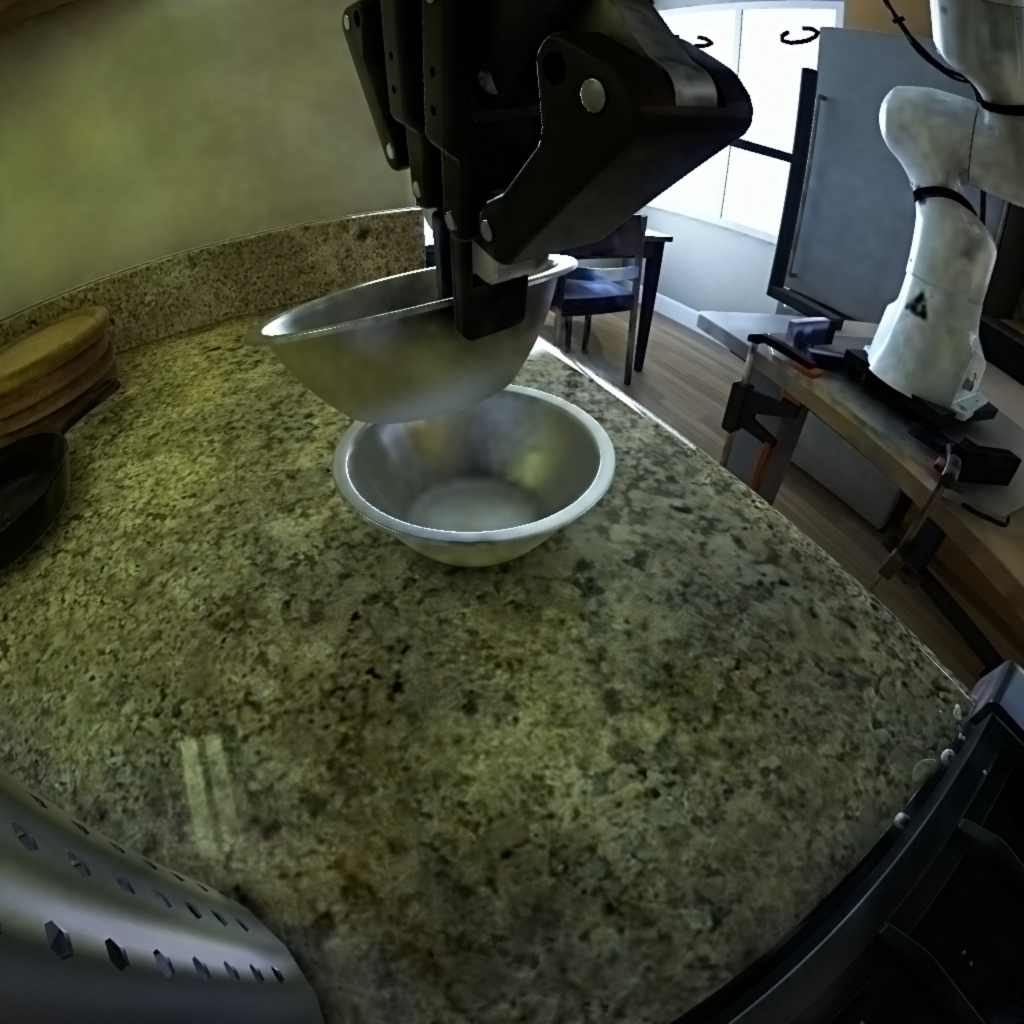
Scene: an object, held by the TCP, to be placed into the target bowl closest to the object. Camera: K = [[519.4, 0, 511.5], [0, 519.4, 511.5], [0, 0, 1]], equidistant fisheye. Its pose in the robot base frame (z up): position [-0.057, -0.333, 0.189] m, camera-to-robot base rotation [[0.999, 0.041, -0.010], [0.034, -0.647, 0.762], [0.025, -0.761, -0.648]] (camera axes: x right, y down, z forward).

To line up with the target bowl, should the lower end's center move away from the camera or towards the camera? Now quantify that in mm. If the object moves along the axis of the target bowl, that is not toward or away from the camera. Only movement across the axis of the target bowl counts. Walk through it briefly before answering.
Lower end at [430, 390], target bowl at [472, 444]
Gap along the axis ≈ 34.3 mm
Pushed straight in, it lands at [435, 454]
Its miss has a component of 8.0 px towards the camera
Scale that way ≈ 1.13 px/mm
Offset = 8.0 / 1.13 = 7.1 mm
So: 7.1 mm away

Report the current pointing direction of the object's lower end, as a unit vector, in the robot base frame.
[0.18, -0.12, -0.98]

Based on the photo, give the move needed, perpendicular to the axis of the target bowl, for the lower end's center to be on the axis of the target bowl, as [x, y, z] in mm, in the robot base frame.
[17.3, 9.8, 0.0]

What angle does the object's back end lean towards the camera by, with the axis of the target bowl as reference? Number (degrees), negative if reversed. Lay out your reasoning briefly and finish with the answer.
If it were straight, the object would be seen about 63° from end-on
It's seen about 72° from end-on
Its back end leans 72 - 63 = 9° away from the camera, so its lower end points towards the camera
So: -9

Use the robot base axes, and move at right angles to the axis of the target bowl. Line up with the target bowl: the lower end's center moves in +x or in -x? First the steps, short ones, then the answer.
Move right ≈ 18.6 mm, along [0.99, 0.15, 0.00]
Move away from the camera ≈ 7.1 mm, along [-0.15, 0.99, 0.00]
x: 18.6 × 0.99 + 7.1 × -0.15 = 17.3 mm
So: +x

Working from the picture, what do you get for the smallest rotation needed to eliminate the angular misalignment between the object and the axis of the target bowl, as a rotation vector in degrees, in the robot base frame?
[7, 10, 0]

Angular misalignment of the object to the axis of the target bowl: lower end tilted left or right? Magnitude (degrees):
9 degrees right

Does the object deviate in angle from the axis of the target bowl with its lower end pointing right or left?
Right

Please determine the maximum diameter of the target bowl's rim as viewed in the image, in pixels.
256

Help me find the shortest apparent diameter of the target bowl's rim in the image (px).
143

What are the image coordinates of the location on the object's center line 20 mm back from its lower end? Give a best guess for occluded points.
[421, 348]

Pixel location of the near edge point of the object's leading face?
[426, 422]

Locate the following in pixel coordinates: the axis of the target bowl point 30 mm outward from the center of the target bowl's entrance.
[471, 390]

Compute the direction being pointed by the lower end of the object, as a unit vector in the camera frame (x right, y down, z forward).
[0.15, 0.83, 0.54]

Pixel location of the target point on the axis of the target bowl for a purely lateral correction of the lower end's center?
[471, 382]
